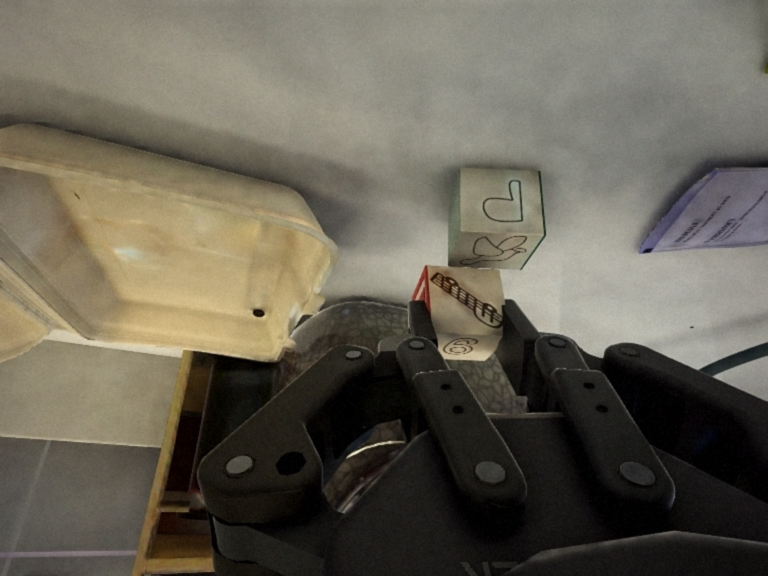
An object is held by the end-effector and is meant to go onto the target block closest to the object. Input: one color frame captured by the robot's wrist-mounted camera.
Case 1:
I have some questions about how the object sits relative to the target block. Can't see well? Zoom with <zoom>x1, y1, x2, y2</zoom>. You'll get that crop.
<zoom>310, 110, 620, 420</zoom>
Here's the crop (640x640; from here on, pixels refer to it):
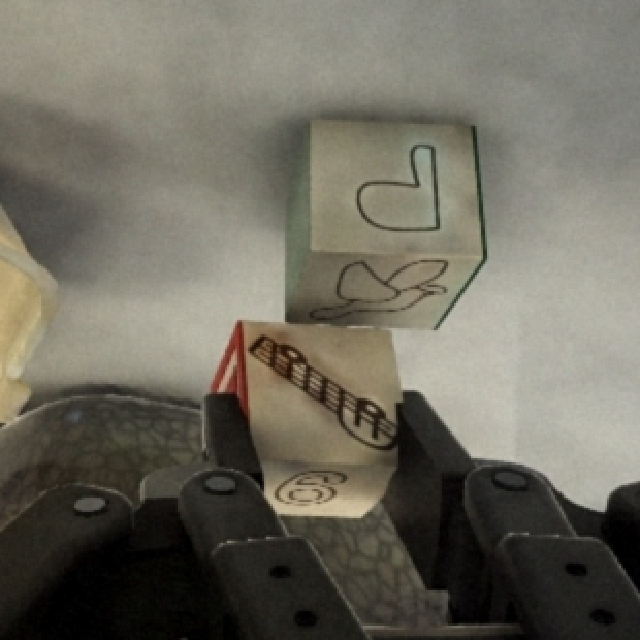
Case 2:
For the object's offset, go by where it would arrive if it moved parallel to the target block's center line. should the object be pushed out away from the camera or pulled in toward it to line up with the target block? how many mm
pulled in toward the camera, 15.6 mm
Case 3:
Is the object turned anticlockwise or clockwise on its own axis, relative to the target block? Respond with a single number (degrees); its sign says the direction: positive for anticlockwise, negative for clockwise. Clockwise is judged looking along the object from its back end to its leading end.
-6
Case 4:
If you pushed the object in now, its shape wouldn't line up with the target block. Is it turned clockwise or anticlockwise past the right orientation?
It's turned clockwise past it.
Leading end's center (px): [295, 359]
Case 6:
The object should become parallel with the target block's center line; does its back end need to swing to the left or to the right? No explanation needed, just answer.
Left
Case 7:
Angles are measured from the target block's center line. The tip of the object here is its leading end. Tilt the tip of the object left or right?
Right
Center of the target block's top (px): [377, 294]
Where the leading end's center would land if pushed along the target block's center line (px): [295, 332]
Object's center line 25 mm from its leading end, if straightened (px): [297, 475]
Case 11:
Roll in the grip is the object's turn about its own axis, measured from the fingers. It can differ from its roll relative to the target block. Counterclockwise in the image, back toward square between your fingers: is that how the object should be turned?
Yes
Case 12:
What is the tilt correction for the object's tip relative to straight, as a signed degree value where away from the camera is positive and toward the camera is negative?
-4°
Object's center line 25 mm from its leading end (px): [306, 472]
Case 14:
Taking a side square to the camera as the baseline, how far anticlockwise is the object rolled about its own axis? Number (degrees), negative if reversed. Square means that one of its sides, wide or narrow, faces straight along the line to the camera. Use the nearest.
-17
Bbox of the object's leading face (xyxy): [210, 318, 392, 394]
